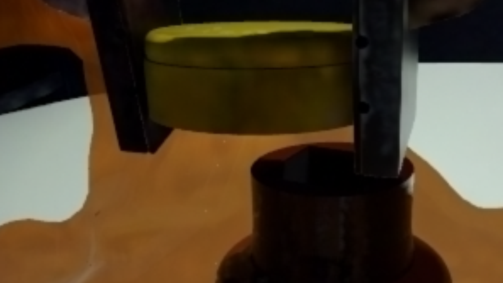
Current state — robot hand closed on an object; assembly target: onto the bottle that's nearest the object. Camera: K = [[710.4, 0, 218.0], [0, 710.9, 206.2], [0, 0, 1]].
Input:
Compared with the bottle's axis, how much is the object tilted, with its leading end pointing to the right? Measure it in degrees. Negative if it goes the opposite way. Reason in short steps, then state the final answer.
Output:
Leading end at [258, 111]
10 mm back along its center line: [258, 55]
If it were straight, that would be at [256, 56]
The difference has a component of 1.7 px to the right
At about 5.66 px/mm, that's 1.7 / 5.66 = 0.3 mm
Its back end leans asin(0.3 / 10) = 2° that way, so its leading end points to the left
Answer: -2
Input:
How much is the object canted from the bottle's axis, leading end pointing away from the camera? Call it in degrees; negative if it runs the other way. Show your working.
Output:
If it were straight, the object would be seen about 75° from end-on
It's seen about 79° from end-on
Its back end leans 79 - 75 = 4° further from the camera, so its leading end points nearer to the camera
Answer: -4
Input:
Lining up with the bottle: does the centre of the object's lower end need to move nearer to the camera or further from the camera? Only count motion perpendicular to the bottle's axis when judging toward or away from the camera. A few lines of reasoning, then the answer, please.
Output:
Leading end at [258, 111], bottle at [331, 166]
Gap along the axis ≈ 14.9 mm
Pushed straight on, it lands at [261, 187]
Its miss has a component of 20.1 px nearer to the camera
Scale that way ≈ 1.8 px/mm
Offset = 20.1 / 1.8 = 11.2 mm
Answer: further
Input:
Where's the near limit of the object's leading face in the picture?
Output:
[252, 135]
